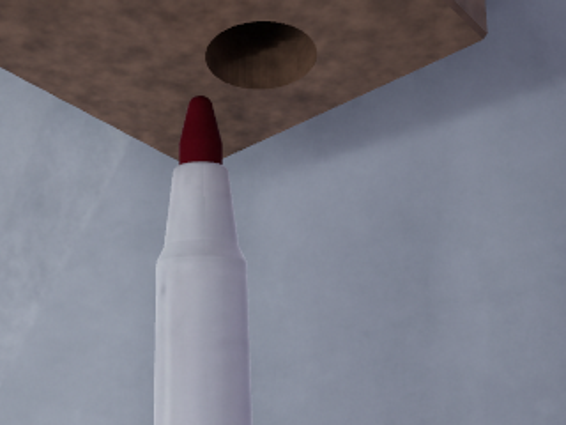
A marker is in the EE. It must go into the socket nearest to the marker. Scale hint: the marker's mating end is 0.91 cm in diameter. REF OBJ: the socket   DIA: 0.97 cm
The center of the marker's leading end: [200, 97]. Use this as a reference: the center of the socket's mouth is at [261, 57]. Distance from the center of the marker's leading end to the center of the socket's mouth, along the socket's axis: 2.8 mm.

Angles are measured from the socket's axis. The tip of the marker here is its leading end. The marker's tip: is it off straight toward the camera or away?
Toward, by 14°.
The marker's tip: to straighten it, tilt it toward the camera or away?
Away, by 14°.
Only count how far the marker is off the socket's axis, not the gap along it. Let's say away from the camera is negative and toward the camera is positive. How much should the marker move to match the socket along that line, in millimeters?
+1.6 mm
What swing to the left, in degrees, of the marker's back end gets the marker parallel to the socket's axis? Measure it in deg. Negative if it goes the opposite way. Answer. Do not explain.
0
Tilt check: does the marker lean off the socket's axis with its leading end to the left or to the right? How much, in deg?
0°
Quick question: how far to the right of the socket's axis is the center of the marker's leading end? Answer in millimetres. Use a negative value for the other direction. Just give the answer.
-5.3
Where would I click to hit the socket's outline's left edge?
[205, 57]
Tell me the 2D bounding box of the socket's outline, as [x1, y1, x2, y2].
[205, 21, 317, 89]
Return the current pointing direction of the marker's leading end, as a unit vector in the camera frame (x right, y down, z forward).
[-0.01, -1.00, -0.01]
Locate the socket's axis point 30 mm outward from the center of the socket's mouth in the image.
[264, 390]
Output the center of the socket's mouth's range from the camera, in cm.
8.8 cm
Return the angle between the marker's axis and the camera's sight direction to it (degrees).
71
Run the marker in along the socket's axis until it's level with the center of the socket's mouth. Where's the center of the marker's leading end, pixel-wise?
[200, 68]
